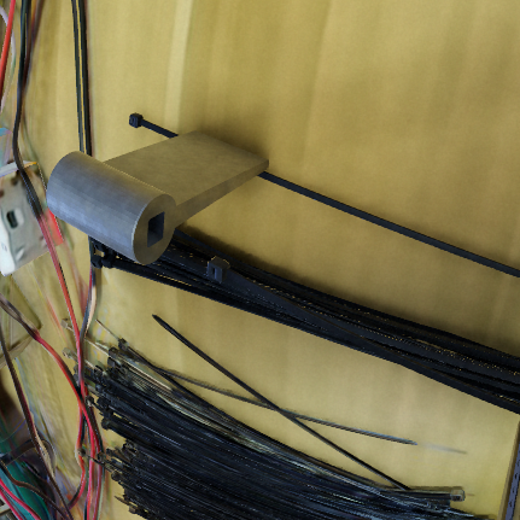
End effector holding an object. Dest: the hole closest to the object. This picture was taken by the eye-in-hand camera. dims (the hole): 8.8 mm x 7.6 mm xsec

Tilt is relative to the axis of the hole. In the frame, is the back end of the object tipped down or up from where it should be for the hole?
down
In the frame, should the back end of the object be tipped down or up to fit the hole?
up
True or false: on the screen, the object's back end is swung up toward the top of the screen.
False
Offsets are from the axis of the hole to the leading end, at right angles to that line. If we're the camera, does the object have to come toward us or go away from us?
toward us
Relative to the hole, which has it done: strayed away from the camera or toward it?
away
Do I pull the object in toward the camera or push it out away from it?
Pull it in toward the camera, 5.1 mm.
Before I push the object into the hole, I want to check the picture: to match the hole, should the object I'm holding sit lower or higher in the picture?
higher
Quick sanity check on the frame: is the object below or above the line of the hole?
Below
